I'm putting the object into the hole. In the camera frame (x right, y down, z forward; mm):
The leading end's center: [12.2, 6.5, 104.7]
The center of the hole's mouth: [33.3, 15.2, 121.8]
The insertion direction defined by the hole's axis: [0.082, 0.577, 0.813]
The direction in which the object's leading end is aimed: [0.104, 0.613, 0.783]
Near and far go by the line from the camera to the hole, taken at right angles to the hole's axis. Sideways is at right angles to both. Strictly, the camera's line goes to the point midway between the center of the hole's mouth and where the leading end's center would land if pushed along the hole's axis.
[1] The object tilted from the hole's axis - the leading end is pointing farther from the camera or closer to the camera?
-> Closer
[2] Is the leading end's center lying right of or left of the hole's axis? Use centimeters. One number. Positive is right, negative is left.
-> -1.8
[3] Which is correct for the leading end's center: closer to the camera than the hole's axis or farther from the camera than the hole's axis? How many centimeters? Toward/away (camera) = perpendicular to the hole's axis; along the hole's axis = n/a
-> Closer, 0.8 cm
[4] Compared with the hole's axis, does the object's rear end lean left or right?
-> Left
